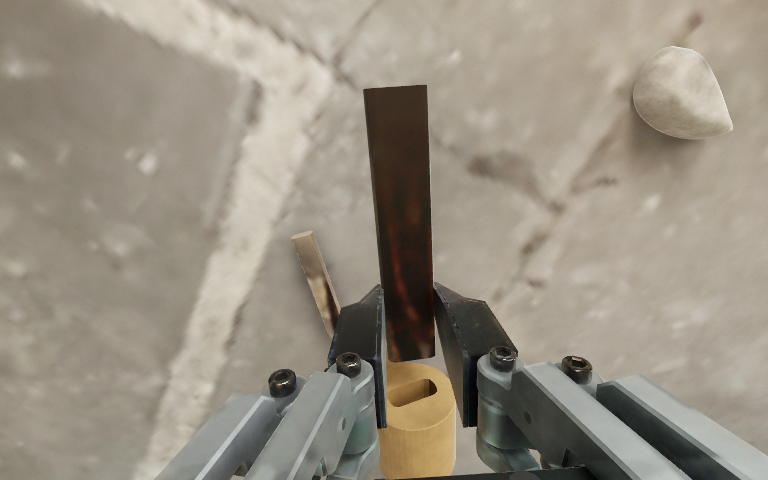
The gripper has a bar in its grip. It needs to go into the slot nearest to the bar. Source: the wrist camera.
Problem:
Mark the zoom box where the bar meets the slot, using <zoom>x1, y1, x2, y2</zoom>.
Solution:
<zoom>220, 170, 520, 470</zoom>
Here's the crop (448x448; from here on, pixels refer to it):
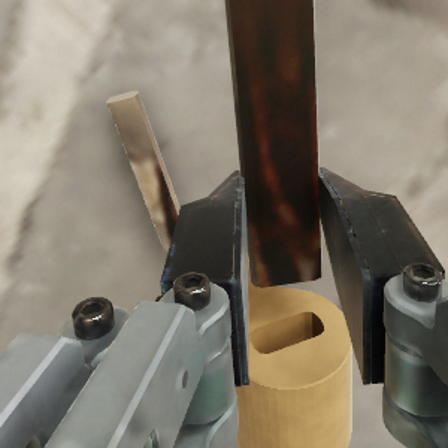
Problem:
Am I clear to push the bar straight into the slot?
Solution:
Not yet. Turn the bar 13° counterclockwise, as seen from its back end. Then guide it straight in.
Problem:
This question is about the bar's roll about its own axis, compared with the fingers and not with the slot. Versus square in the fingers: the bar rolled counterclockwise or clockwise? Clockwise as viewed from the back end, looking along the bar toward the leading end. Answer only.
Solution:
Counterclockwise
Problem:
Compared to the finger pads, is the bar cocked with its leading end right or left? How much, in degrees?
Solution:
1° right
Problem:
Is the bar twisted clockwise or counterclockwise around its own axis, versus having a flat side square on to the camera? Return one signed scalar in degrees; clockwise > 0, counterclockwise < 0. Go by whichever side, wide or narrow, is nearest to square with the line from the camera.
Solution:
-9
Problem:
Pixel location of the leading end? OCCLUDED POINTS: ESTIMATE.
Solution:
(286, 274)
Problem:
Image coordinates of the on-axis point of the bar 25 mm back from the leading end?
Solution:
(281, 195)
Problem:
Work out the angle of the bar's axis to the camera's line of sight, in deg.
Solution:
51
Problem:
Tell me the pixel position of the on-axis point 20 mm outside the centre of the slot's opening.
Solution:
(284, 275)
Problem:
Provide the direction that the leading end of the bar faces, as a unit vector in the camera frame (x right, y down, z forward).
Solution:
[0.08, 0.93, 0.35]
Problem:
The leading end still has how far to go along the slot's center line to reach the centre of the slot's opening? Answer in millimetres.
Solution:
21 mm
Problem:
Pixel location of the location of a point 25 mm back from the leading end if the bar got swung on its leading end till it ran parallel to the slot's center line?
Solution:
(282, 195)
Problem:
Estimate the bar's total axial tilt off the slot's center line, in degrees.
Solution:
0
